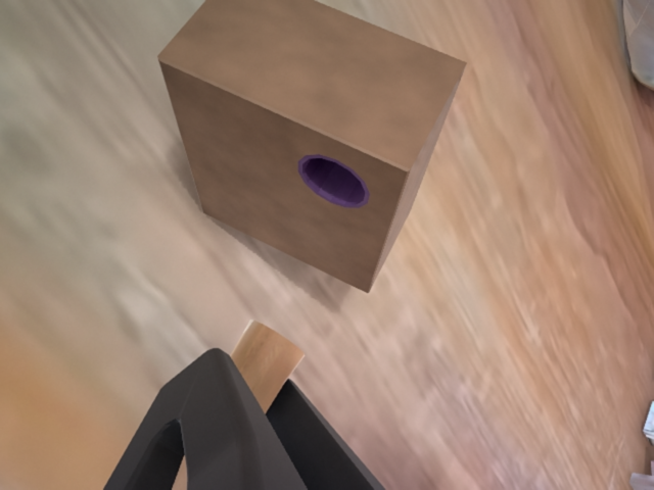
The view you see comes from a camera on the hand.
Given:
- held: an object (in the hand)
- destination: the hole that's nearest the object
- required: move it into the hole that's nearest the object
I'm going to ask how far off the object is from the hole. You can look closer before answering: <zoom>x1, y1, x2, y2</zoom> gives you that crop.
<zoom>140, 90, 500, 450</zoom>
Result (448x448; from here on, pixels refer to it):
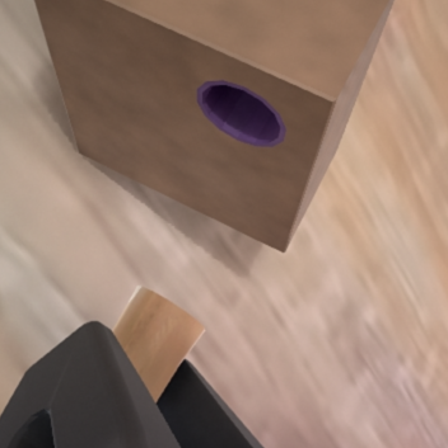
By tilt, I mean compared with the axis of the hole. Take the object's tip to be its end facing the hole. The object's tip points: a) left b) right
b
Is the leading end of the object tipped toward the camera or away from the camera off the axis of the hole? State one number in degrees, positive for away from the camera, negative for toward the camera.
-7
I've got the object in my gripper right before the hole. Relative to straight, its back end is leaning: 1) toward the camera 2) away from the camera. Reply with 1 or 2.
2
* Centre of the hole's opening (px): (240, 115)
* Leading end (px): (171, 308)
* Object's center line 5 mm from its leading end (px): (152, 337)
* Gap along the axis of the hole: 34 mm
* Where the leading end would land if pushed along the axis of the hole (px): (271, 132)
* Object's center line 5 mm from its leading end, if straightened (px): (154, 337)
